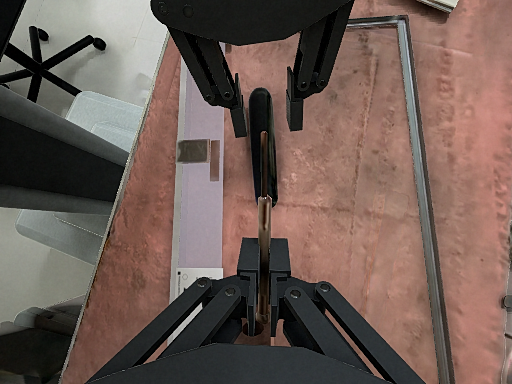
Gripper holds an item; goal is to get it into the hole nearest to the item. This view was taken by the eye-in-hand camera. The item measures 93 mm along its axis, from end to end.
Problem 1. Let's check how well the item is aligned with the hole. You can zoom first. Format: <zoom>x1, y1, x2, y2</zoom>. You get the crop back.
<zoom>220, 274, 330, 384</zoom>
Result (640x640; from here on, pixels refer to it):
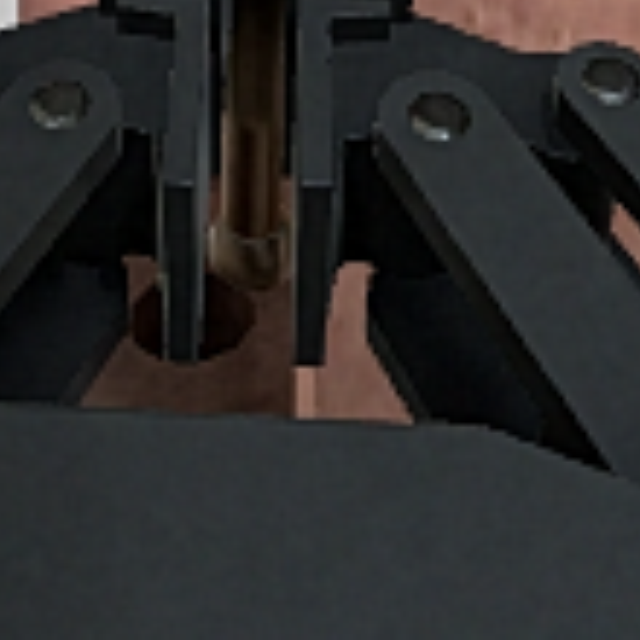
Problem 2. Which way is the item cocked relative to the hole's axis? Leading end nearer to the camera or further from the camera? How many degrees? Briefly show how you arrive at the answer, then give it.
If it were straight, the item would be seen about 55° from end-on
It's seen about 36° from end-on
Its rear end leans 55 - 36 = 19° nearer to the camera, so its leading end points further from the camera
So: 19° further
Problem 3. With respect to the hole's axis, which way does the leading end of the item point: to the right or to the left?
left
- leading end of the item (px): (254, 254)
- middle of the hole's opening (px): (191, 315)
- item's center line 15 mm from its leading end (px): (255, 132)
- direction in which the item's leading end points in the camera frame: [0.01, 0.90, 0.43]
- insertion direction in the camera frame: [0.07, 0.99, 0.12]
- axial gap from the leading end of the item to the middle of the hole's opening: 5.7 mm
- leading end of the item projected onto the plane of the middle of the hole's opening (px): (258, 314)
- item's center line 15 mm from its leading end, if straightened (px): (243, 93)
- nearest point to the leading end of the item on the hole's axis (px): (186, 255)
